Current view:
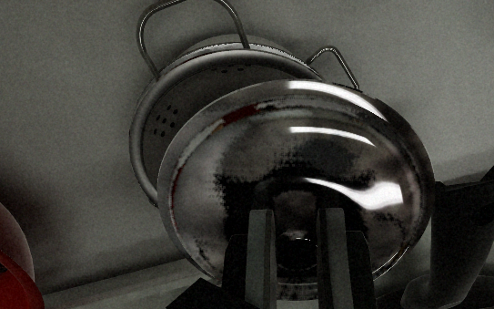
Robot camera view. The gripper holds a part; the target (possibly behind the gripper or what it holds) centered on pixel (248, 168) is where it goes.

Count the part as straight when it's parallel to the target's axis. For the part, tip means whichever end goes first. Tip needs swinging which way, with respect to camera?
Toward the camera.
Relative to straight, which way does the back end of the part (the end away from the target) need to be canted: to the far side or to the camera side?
Far side
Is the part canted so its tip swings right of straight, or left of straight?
Right
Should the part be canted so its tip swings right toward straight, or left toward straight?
Left
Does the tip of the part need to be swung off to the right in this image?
No.
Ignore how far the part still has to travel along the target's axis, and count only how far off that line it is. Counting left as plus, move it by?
16.2 mm
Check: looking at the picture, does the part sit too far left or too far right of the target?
Too far right
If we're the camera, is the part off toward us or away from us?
toward us
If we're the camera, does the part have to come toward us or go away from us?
away from us
